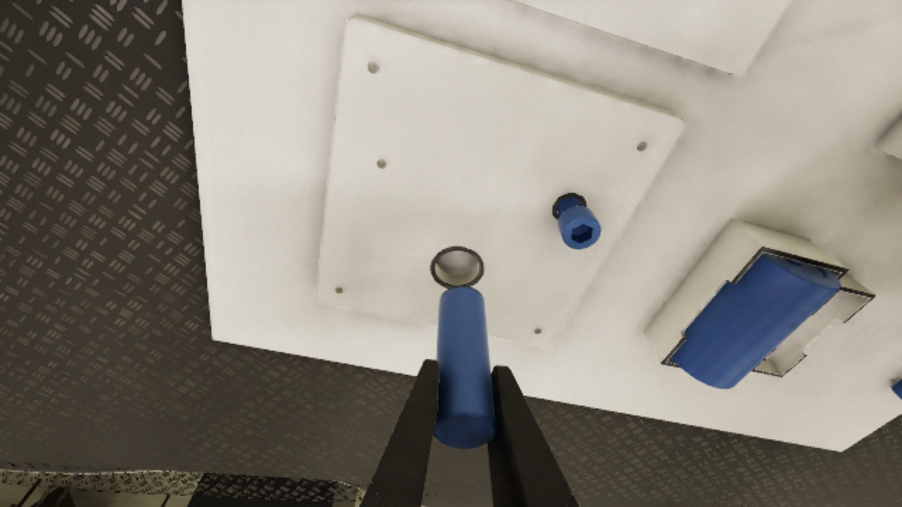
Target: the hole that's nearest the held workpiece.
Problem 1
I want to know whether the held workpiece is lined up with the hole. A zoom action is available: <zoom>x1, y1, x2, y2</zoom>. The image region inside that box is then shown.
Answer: <zoom>320, 200, 590, 470</zoom>
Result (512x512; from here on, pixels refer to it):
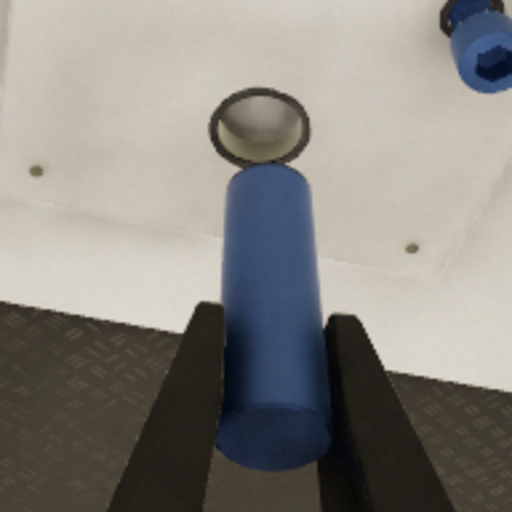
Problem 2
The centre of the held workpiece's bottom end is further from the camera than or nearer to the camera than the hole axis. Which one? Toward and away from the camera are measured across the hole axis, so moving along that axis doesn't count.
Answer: nearer
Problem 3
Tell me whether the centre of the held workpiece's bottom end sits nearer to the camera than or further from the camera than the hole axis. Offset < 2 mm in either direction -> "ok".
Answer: nearer
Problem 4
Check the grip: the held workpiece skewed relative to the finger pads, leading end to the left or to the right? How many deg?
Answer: 1° right
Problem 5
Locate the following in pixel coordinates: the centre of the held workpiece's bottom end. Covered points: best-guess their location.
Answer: (268, 193)
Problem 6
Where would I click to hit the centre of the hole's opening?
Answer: (260, 131)
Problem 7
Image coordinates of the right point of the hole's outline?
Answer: (302, 130)
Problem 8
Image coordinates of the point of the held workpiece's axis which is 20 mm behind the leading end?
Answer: (269, 276)
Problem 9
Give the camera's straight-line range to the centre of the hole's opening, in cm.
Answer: 16.2 cm
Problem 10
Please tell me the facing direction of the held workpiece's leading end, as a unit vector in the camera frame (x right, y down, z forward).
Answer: [0.01, -0.57, 0.82]
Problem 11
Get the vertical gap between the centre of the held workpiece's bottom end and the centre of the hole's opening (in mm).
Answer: 24.3
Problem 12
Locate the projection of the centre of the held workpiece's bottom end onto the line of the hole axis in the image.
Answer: (261, 208)
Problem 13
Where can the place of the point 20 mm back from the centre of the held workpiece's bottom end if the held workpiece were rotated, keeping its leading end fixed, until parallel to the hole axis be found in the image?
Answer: (270, 275)
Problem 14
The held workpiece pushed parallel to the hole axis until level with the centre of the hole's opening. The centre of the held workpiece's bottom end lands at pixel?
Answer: (266, 117)
